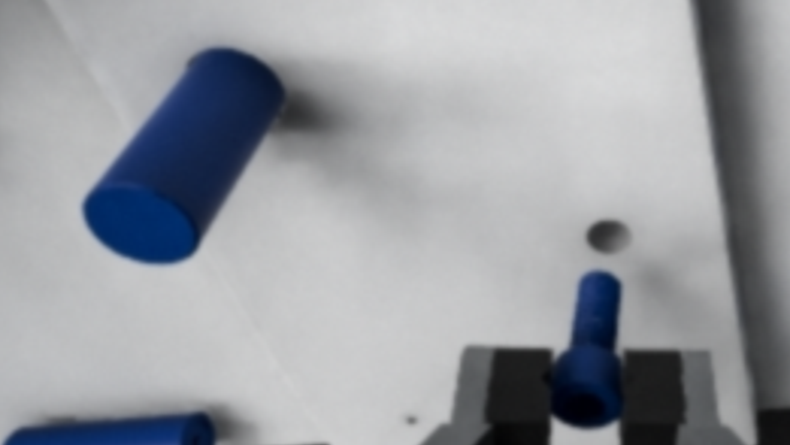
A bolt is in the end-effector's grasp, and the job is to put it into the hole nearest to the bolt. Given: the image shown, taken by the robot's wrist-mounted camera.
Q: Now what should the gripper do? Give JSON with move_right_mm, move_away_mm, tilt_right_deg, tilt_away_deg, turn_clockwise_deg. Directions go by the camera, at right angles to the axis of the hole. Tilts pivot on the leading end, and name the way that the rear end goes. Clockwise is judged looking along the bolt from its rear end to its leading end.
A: {"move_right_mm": 0.8, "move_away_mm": -1.6, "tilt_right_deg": 1, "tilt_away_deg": 1, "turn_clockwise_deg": 0}
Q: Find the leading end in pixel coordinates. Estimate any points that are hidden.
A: (600, 284)
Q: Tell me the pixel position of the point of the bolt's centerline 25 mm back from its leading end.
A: (587, 390)
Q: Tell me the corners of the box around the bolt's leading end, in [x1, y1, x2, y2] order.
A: [579, 269, 622, 299]
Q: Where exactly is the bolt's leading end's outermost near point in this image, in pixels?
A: (602, 269)
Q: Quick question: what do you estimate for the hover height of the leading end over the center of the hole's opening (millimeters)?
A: 11.3 mm
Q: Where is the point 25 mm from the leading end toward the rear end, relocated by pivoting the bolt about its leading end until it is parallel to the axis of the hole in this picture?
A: (589, 392)
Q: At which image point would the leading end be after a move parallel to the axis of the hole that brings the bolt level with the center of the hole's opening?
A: (605, 243)
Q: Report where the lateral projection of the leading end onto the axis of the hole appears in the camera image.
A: (605, 279)
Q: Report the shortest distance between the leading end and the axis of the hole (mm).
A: 1.8 mm
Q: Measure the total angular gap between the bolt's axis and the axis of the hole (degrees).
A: 1°
